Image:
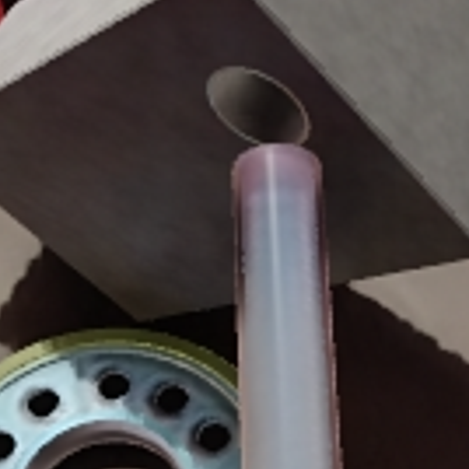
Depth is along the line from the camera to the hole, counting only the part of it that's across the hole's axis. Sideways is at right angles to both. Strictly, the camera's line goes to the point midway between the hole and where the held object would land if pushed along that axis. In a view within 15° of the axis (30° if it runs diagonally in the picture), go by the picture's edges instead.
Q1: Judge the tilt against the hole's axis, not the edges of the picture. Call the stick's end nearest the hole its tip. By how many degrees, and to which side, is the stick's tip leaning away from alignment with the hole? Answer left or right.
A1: 26.8 degrees, left

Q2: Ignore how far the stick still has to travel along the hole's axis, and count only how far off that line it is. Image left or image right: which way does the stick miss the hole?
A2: Image right
